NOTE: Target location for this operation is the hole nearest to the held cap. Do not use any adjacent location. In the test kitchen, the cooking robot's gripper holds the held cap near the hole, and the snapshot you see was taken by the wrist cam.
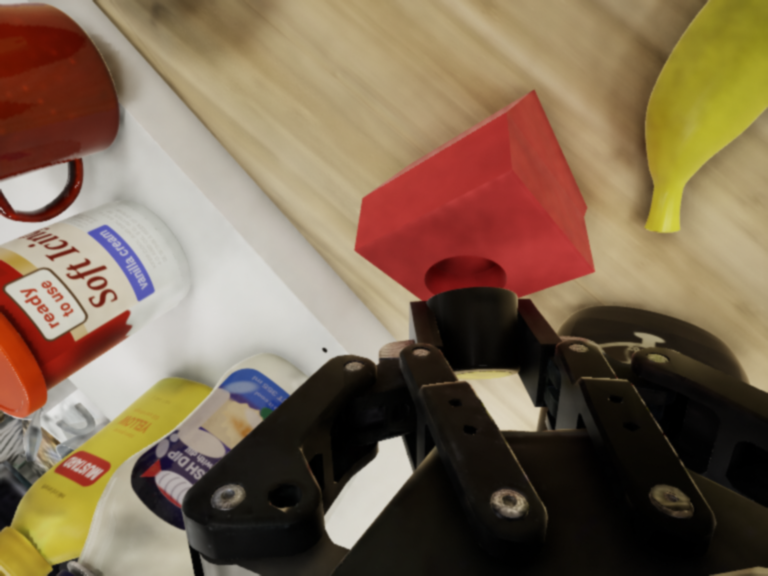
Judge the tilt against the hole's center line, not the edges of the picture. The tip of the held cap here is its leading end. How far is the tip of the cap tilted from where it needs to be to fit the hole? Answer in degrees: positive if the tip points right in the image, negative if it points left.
-4°

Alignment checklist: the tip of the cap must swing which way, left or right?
right

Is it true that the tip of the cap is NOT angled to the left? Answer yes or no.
no

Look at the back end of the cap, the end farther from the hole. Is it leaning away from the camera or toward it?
Away

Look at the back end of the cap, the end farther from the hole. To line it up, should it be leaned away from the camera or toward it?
Toward it

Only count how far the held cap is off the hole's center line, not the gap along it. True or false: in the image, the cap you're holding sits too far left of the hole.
False

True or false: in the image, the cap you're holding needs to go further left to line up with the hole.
True

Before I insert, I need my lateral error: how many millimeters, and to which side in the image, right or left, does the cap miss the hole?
2.2 mm, right

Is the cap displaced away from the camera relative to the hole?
No

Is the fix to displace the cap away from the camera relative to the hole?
Yes

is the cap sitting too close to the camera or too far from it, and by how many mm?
too close to the camera, 24.3 mm
